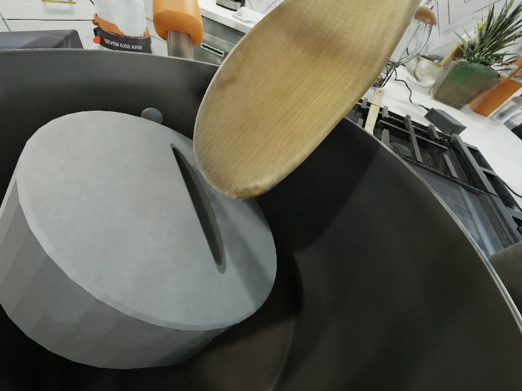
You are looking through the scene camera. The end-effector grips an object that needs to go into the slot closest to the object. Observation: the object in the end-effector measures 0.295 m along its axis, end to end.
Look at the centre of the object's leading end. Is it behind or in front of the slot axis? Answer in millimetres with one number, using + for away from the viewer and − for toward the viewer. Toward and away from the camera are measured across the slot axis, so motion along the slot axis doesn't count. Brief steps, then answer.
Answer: Leading end at [205, 176], slot at [199, 197]
Gap along the axis ≈ 5.3 mm
Pushed straight in, it lands at [198, 184]
Its miss has a component of 9.1 px away from the viewer
Scale that way ≈ 1.28 px/mm
Offset = 9.1 / 1.28 = 7.1 mm
Answer: 7.1
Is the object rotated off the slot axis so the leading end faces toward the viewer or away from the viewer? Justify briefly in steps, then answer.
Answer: If it were straight, the object would be seen about 62° from end-on
It's seen about 70° from end-on
Its tail end leans 70 - 62 = 8° away from the viewer, so its leading end points toward the viewer
Answer: Toward
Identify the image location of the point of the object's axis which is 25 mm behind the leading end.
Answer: [243, 131]
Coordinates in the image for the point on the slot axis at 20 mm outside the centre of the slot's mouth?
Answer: [230, 164]
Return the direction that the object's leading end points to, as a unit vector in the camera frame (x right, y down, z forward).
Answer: [-0.67, 0.70, 0.24]
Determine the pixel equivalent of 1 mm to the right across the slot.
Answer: 2.5
